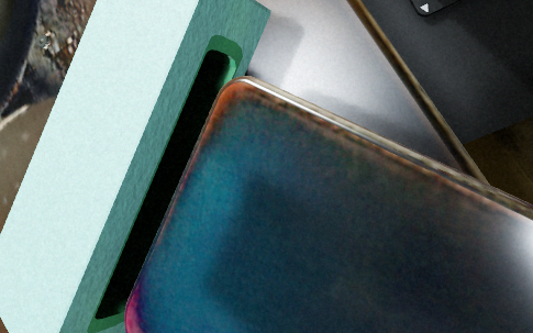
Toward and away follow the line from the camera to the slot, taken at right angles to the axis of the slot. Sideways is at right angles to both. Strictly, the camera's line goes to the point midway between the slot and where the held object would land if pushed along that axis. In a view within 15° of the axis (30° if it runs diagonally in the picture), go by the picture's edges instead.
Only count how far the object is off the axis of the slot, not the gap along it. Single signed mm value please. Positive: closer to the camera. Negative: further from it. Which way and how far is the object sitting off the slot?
2

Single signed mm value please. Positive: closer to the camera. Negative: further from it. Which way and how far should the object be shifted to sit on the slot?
-2
